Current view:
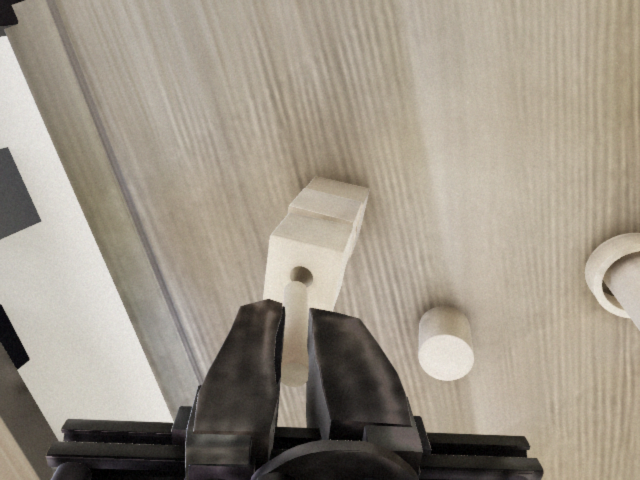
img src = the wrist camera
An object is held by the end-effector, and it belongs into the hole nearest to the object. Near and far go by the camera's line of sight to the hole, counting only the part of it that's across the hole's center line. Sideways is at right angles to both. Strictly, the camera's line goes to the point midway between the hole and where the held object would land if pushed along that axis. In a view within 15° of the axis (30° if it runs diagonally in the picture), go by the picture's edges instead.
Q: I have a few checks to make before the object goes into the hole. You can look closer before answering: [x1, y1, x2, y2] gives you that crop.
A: [230, 250, 350, 370]
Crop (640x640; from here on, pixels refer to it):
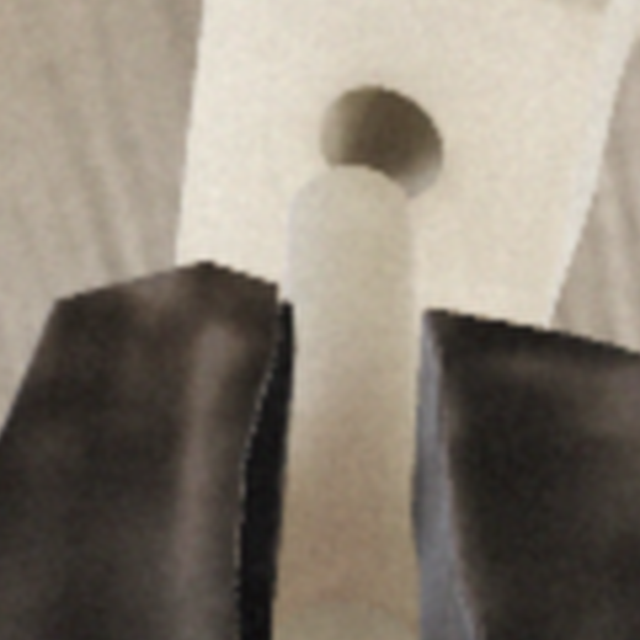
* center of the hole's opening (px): (381, 145)
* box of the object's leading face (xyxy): [288, 163, 412, 271]
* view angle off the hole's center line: 31°
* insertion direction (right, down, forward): [0.21, -0.39, 0.90]
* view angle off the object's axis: 30°
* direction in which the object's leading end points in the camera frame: [-0.04, -0.40, 0.92]
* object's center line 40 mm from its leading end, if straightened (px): (159, 575)
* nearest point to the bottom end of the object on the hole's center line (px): (340, 220)
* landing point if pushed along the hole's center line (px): (390, 143)

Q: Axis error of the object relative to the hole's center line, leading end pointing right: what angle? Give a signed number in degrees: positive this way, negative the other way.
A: -13

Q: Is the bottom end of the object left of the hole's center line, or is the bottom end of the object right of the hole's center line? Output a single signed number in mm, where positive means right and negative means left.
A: 0.5
